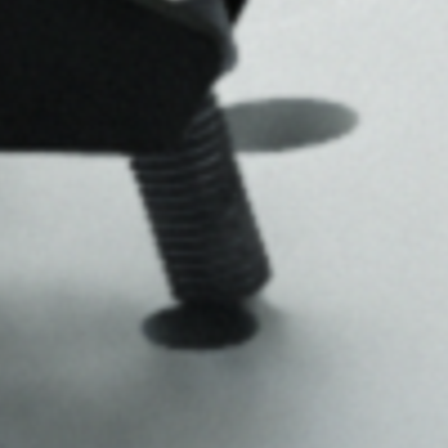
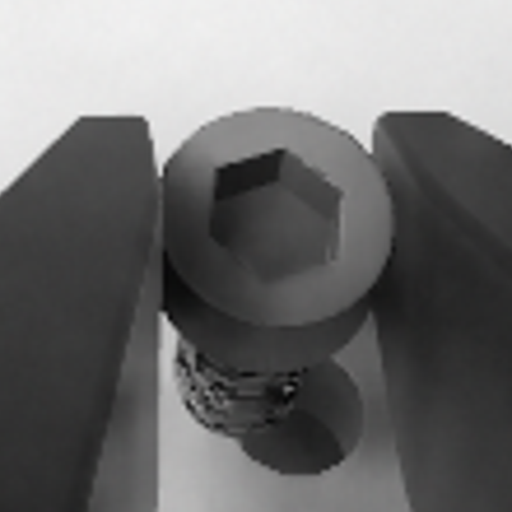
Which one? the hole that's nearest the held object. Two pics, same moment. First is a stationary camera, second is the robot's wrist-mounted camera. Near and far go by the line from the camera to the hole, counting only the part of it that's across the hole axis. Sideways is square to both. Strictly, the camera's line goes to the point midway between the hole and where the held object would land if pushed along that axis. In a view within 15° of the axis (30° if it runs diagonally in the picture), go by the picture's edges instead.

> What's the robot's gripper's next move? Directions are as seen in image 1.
Tilt the held object's upper end 7.1° right, pivoting on its lower end. Shift the held object 2 mm left and 4 mm closer to the camera. Then slide it straight in.
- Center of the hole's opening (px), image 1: x=198, y=325
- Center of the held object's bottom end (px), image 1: x=221, y=286
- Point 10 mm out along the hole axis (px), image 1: x=182, y=221
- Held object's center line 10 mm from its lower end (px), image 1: x=189, y=184
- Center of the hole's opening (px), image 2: x=295, y=408
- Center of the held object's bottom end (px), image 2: x=236, y=375
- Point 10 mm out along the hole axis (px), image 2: x=311, y=341
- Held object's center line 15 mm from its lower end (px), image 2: x=255, y=296
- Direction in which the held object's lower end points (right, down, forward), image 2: [0.03, 0.51, 0.86]
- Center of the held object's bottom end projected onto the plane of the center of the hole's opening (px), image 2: x=234, y=387
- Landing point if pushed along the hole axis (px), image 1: x=224, y=305
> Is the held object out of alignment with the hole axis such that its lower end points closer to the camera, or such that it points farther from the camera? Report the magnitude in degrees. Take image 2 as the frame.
7.2° farther
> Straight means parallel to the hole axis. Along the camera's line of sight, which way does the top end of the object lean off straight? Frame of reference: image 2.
Toward the camera
